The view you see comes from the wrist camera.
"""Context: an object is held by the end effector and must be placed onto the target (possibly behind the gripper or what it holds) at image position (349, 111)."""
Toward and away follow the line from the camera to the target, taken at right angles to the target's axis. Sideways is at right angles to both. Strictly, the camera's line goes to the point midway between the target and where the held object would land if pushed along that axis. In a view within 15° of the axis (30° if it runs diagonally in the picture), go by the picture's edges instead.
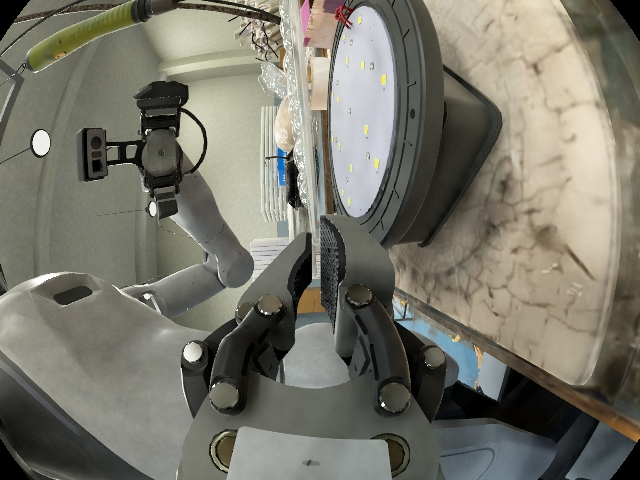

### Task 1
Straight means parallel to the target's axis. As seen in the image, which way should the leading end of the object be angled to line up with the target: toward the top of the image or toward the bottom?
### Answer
bottom

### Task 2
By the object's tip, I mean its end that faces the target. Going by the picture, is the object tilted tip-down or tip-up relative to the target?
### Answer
tip-up

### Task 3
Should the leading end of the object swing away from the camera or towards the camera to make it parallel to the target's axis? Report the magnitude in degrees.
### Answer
3 deg away

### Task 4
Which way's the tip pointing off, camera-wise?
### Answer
Toward the camera.

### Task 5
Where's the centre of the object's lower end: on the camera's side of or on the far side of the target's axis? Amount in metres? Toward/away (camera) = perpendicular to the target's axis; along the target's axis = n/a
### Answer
Unclear from this view: probably between 0.0070 m to the camera's side and 0.0060 m to the far side. A closer look or another angle would help.

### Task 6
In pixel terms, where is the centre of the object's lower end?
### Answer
(302, 98)

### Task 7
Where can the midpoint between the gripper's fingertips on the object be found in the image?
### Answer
(316, 234)

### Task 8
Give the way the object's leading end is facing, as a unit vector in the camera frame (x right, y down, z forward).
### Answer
[0.99, -0.12, 0.03]

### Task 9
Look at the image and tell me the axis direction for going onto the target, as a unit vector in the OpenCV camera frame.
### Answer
[0.99, -0.06, 0.13]

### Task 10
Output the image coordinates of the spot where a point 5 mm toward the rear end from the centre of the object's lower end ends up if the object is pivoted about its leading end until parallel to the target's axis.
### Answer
(294, 98)

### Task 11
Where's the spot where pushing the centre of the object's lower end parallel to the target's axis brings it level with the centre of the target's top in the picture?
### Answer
(350, 100)

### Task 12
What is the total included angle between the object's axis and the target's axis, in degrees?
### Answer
6
